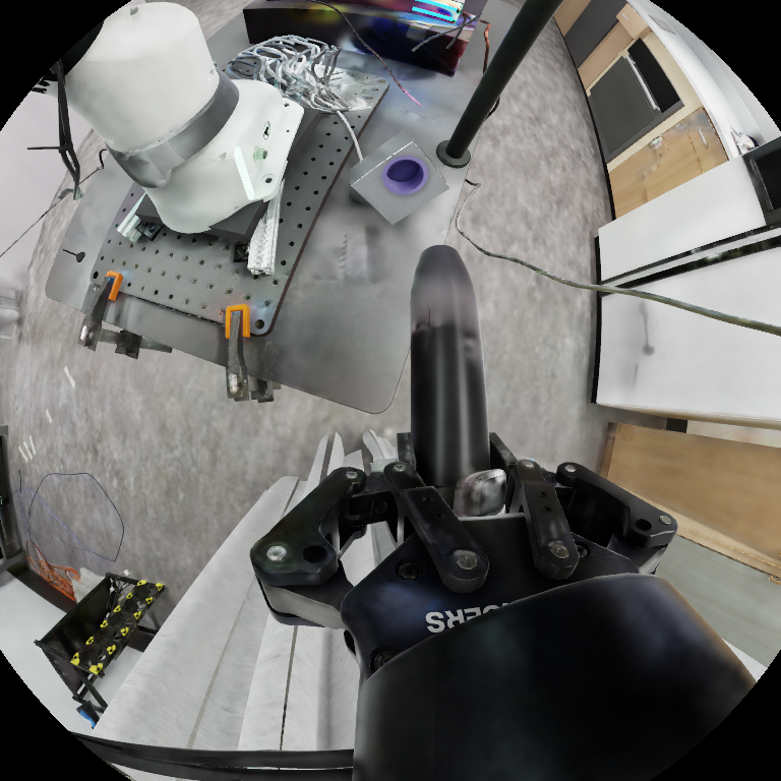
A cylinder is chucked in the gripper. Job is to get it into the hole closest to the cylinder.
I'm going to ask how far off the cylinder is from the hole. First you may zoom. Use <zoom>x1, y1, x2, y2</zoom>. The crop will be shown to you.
<zoom>230, 0, 700, 470</zoom>
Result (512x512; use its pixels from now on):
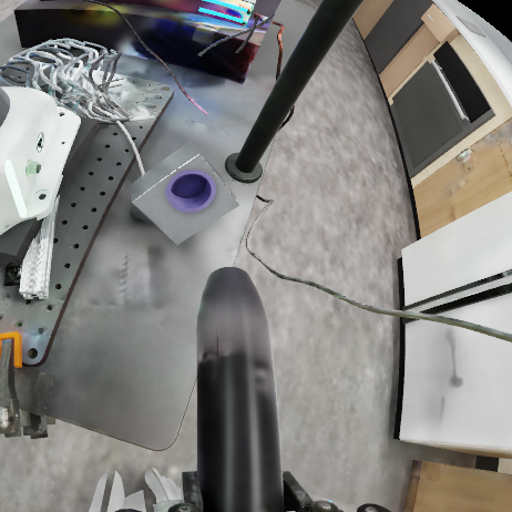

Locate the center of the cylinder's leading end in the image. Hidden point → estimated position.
(228, 279)

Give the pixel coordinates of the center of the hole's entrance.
(191, 191)

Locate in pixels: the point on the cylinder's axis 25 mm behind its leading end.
(231, 313)

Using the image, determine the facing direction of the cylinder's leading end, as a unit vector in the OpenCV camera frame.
[0.02, -0.96, 0.29]

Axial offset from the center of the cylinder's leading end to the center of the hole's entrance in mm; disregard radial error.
152.5 mm

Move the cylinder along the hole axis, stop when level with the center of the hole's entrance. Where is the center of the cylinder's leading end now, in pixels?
(191, 179)

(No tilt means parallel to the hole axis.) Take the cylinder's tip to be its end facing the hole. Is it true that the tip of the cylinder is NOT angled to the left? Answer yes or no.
yes

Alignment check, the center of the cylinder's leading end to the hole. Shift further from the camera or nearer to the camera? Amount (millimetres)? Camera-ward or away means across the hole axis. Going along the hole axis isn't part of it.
12.1 mm further

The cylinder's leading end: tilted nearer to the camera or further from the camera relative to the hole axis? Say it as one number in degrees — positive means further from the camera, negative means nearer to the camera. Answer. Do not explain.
-8
